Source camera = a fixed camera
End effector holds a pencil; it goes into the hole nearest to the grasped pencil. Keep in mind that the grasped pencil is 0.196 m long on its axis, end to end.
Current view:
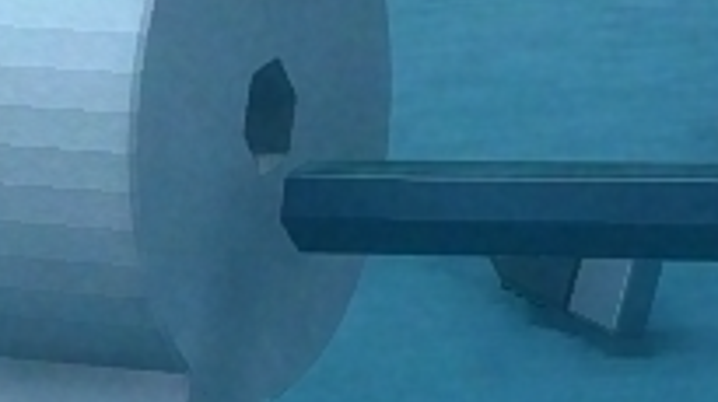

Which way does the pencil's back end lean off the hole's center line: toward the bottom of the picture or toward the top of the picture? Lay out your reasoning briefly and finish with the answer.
Leading end at (303, 206)
30 mm back along its center line: (600, 210)
If it were straight, that would be at (619, 229)
The difference has a component of 17.8 px toward the top of the picture
At about 11.71 px/mm, that's 17.8 / 11.71 = 1.5 mm
Its back end leans asin(1.5 / 30) = 3° that way, so its leading end points toward the bottom of the picture
Answer: up

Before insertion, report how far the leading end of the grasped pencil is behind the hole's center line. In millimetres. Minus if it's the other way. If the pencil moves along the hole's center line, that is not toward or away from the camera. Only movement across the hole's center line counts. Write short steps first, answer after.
Leading end at (303, 206), hole at (270, 115)
Gap along the axis ≈ 5.2 mm
Pushed straight in, it lands at (250, 202)
Its miss has a component of 13.6 px toward the viewer
Scale that way ≈ 4.94 px/mm
Offset = 13.6 / 4.94 = 2.8 mm
Answer: -2.8

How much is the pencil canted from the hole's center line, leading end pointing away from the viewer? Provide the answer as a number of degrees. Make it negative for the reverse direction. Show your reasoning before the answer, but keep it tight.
If it were straight, the pencil would be seen about 65° from end-on
It's seen about 57° from end-on
Its back end leans 65 - 57 = 8° toward the viewer, so its leading end points away from the viewer
Answer: +8

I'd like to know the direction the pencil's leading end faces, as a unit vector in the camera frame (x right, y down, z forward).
[-0.83, 0.00, 0.56]

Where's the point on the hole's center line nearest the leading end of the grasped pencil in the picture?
(323, 119)
